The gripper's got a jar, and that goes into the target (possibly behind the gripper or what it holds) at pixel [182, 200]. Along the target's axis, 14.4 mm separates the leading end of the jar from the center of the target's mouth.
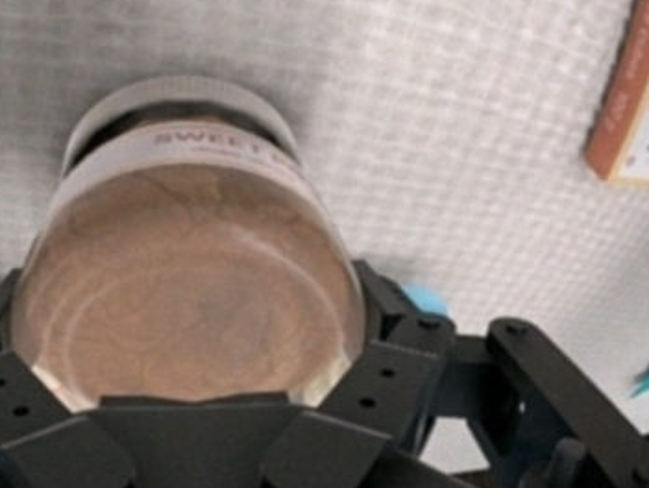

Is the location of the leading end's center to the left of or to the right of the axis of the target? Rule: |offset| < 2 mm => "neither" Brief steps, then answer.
Leading end at (186, 229), target at (182, 200)
Gap along the axis ≈ 14.4 mm
Pushed straight in, it lands at (185, 199)
Its miss has a component of 3.3 px to the right
Scale that way ≈ 2.98 px/mm
Offset = 3.3 / 2.98 = 1.1 mm
Final answer: neither
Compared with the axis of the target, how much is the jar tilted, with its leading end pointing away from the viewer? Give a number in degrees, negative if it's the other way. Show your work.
If it were straight, the jar would be seen about 44° from end-on
It's seen about 29° from end-on
Its tail end leans 44 - 29 = 15° toward the viewer, so its leading end points away from the viewer
Final answer: +15
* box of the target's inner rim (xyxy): [67, 101, 296, 276]
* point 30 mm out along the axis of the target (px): (183, 267)
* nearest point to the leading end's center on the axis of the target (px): (182, 230)
